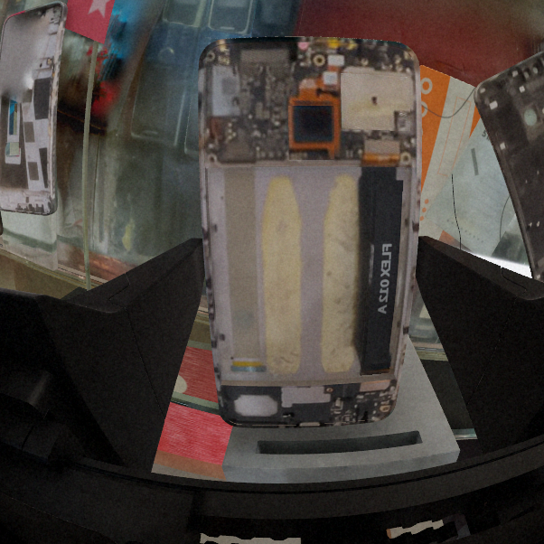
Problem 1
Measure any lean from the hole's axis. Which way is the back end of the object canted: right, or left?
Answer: It's canted right.
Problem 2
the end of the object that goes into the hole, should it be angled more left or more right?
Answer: right
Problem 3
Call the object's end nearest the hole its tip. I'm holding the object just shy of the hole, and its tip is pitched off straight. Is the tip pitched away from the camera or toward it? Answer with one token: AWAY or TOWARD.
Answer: TOWARD
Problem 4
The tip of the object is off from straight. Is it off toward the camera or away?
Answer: toward
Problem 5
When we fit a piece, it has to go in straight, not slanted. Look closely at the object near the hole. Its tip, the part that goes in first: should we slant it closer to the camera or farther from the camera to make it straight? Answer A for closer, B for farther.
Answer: B
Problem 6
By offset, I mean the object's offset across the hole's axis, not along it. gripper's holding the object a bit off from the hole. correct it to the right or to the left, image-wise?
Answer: to the right
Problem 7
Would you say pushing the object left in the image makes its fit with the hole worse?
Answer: Yes
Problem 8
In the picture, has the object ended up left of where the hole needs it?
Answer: Yes
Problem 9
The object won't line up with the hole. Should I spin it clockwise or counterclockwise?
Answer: Spin it 4° clockwise.
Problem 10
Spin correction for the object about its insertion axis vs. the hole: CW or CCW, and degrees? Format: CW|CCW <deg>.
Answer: CW 4
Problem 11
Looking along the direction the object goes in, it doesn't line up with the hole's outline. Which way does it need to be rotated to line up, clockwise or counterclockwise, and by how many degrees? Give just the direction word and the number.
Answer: clockwise 4
